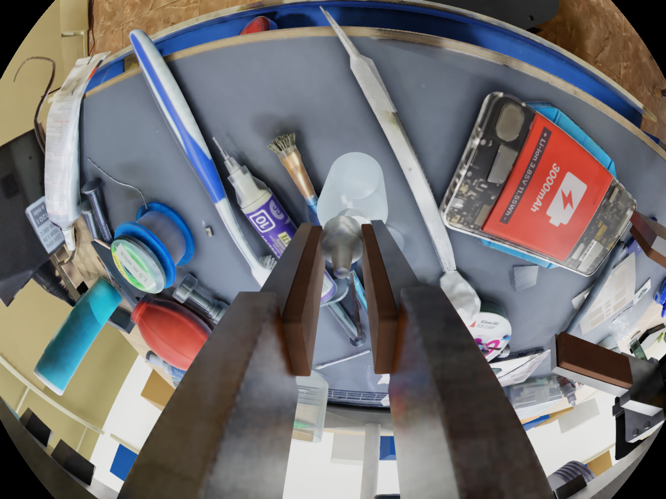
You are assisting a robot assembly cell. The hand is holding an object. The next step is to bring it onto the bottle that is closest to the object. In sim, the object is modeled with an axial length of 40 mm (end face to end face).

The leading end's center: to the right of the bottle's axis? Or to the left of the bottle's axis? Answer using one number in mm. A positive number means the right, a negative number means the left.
-4.6
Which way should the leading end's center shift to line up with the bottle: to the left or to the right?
Right
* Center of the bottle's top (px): (356, 228)
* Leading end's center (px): (342, 232)
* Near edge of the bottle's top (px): (358, 215)
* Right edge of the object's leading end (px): (362, 234)
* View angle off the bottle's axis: 32°
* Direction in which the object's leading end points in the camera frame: [0.05, -0.59, 0.80]
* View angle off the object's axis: 33°
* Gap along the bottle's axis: 3.3 mm
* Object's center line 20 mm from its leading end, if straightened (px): (336, 273)
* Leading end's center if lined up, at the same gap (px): (356, 233)
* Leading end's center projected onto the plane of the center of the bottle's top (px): (343, 227)
